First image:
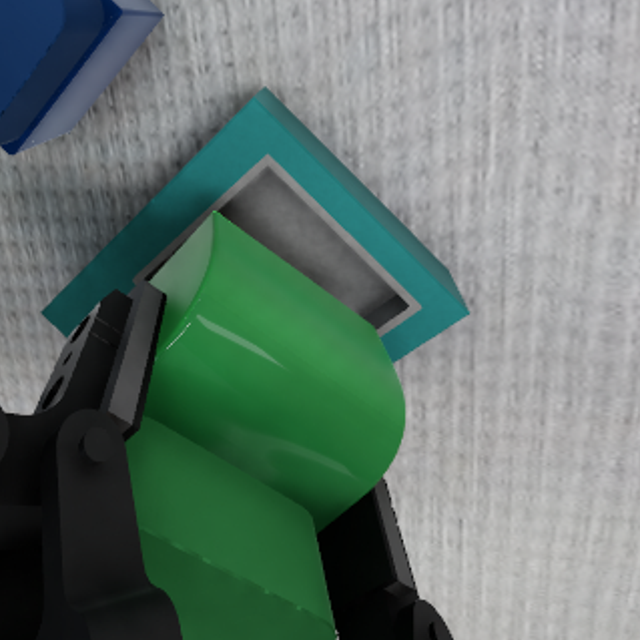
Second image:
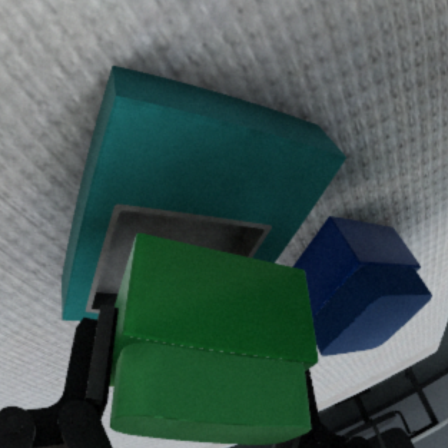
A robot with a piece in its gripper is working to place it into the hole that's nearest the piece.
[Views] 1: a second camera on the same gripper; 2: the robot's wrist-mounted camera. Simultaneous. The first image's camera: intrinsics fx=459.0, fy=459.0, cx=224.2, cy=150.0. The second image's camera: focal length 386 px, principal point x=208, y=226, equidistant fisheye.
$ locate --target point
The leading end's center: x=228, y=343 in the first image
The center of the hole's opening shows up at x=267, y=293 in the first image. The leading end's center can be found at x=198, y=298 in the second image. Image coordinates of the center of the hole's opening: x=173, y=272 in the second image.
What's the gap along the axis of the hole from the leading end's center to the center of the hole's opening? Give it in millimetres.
22.0 mm
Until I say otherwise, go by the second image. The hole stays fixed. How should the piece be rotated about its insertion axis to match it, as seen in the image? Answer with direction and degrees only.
clockwise 4 degrees
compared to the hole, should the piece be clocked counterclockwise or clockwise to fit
clockwise
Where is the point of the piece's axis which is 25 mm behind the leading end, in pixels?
x=197, y=355
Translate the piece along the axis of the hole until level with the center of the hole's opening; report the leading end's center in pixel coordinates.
x=187, y=258
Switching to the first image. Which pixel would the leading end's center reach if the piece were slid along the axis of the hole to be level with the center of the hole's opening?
x=241, y=302
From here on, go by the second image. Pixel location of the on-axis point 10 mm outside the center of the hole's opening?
x=177, y=289
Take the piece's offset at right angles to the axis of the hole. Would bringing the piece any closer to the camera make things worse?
Yes
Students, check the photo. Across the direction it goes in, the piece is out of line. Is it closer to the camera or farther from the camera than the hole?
Closer
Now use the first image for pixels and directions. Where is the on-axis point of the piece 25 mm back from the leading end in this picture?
x=233, y=414
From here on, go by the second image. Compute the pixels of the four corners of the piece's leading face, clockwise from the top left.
x=137, y=231, x=306, y=270, x=239, y=341, x=110, y=319
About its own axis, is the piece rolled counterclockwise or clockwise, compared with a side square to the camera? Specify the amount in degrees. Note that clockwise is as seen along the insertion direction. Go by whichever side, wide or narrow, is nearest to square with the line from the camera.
18° clockwise
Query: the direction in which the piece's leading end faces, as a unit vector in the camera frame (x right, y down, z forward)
[0.00, -0.73, 0.68]
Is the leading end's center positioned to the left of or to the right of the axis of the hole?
right
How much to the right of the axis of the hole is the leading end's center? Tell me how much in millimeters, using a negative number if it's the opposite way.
+7.5
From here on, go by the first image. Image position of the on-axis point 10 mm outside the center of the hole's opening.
x=263, y=310
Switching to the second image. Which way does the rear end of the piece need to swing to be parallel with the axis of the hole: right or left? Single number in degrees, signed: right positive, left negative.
+14
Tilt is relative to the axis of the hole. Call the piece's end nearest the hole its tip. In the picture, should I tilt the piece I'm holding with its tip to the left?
Yes
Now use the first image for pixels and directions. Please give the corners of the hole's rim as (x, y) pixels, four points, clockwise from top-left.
x=140, y=281, x=267, y=163, x=410, y=306, x=267, y=404
